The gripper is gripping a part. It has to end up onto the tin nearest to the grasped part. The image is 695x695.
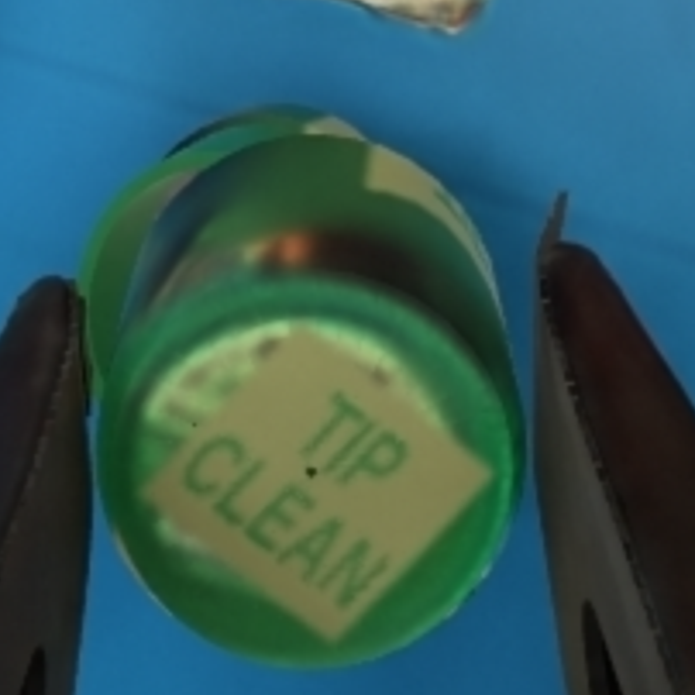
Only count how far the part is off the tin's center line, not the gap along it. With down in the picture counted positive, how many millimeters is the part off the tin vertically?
-2 mm
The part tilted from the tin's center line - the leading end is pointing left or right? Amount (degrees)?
left, 14 degrees
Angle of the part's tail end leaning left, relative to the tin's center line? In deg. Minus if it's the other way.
-14
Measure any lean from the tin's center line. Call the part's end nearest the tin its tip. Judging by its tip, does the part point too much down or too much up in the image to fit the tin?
up
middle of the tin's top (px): [213, 314]
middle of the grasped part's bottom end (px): [313, 318]
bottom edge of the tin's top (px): [209, 488]
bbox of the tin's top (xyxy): [73, 150, 360, 489]
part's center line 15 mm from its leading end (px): [311, 450]
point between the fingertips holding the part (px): [312, 318]
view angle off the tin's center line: 24 degrees
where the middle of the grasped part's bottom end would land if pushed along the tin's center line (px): [334, 292]
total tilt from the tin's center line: 21 degrees
